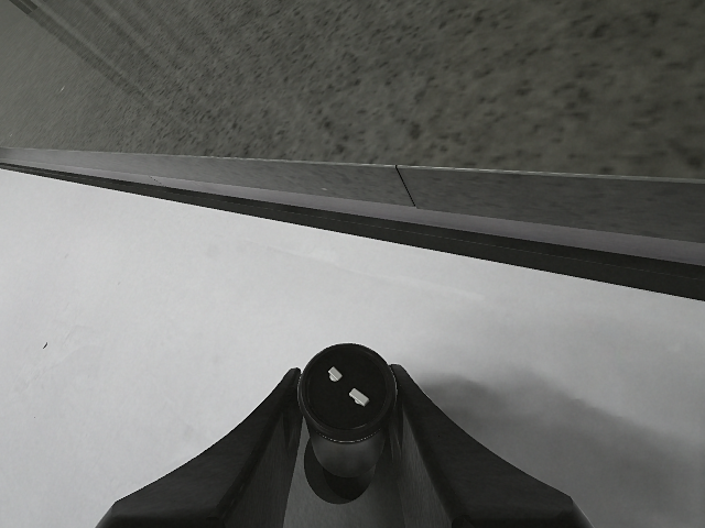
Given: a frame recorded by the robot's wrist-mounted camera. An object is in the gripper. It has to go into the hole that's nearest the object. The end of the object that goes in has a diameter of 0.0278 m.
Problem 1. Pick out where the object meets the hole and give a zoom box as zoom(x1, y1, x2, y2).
zoom(220, 318, 430, 528)
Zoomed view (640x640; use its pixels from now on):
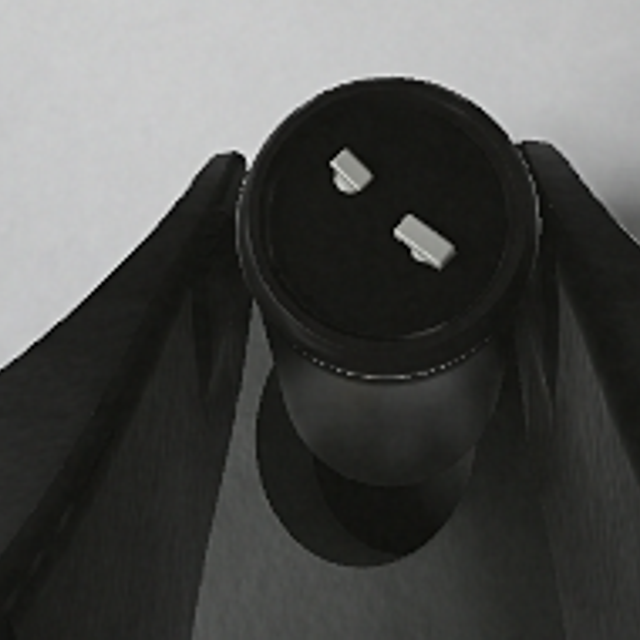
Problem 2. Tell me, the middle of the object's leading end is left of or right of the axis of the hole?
right
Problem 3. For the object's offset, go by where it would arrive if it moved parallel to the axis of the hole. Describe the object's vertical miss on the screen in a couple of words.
Too far up
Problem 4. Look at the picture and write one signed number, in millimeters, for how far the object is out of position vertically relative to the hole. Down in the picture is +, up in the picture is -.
-7 mm
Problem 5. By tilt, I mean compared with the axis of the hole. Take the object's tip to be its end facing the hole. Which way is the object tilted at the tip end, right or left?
Left
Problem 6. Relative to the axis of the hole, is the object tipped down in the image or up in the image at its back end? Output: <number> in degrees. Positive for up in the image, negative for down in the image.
11
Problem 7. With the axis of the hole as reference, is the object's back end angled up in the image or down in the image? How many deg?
11° up
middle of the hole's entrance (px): (363, 425)
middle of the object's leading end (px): (391, 360)
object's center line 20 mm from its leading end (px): (390, 300)
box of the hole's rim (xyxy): [255, 301, 475, 568]
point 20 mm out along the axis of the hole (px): (322, 414)
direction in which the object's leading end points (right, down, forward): [0.00, 0.72, 0.69]
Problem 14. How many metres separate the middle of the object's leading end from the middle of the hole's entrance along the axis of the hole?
Unclear from nearly end-on: roughly 0.000 to 0.014 m. A side view would settle it.
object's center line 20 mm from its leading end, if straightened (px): (355, 339)
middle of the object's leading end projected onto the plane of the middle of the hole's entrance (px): (396, 363)
